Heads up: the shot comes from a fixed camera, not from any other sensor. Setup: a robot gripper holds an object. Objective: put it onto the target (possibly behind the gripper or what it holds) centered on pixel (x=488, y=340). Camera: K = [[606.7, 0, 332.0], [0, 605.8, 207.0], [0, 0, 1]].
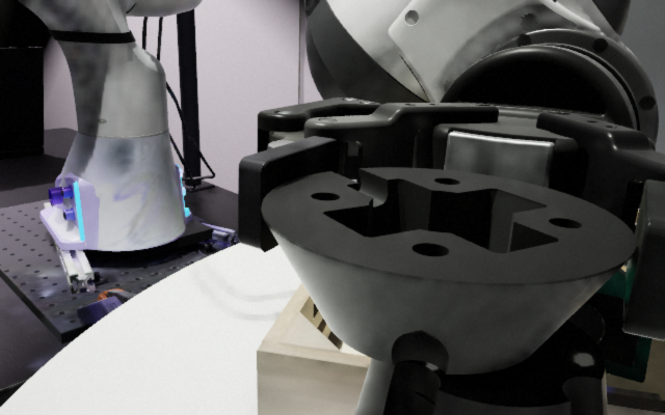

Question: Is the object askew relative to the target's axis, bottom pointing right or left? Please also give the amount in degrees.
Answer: 1 degree left
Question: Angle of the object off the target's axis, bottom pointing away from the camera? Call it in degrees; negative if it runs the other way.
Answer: -1
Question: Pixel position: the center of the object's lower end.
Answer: [429, 315]
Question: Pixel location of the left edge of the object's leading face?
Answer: [323, 299]
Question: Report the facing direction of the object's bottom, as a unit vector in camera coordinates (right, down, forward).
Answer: [-0.05, 0.95, 0.29]
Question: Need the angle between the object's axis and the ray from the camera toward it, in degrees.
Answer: 64
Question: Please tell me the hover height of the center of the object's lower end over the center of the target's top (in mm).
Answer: 4.1
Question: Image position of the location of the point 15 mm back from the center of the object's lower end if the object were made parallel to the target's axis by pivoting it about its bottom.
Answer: [435, 252]
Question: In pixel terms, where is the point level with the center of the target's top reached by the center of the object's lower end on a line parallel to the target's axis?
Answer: [428, 331]
